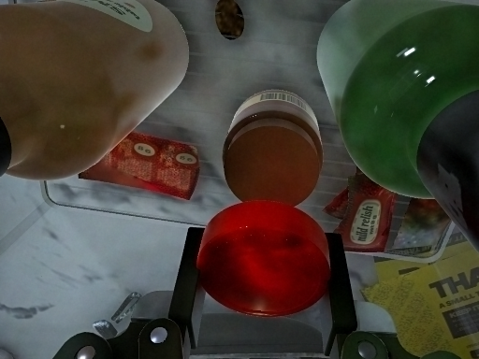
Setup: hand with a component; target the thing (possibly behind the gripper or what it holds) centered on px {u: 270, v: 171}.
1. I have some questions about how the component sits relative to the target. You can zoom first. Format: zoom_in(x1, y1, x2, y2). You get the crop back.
zoom_in(120, 60, 380, 320)
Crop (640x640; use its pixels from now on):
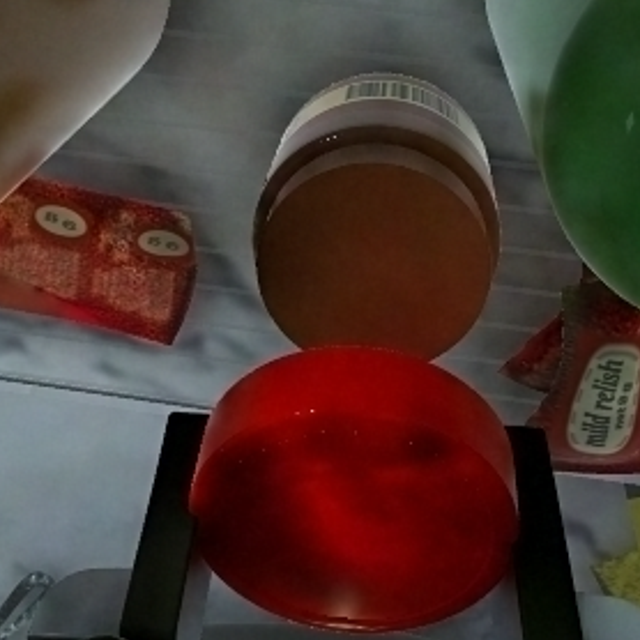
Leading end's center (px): (355, 466)
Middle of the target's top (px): (372, 273)
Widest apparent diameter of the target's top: 235 px
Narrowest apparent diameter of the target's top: 209 px
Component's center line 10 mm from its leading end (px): (351, 519)
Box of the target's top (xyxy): [258, 162, 491, 373]
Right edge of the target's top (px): (491, 284)
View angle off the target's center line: 26°
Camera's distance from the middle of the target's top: 15.9 cm
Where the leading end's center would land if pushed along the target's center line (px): (366, 345)

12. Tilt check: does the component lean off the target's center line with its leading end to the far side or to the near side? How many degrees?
Near side, 8°

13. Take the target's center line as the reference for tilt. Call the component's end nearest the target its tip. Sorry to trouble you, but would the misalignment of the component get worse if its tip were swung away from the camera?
No

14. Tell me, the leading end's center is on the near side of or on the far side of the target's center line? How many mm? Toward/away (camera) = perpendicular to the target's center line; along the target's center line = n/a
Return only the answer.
Far side, 14.1 mm

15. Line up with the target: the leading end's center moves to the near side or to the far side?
Near side
